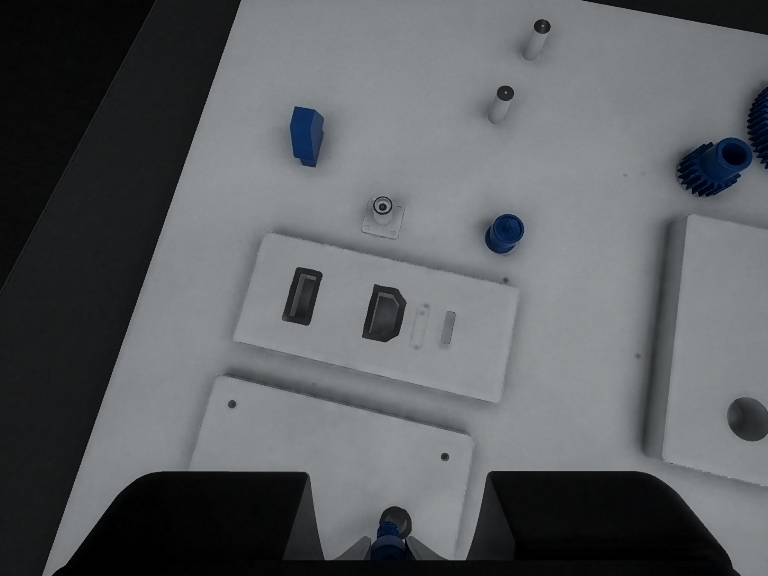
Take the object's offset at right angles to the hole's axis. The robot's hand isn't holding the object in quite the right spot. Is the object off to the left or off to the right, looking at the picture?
It's off to the left.
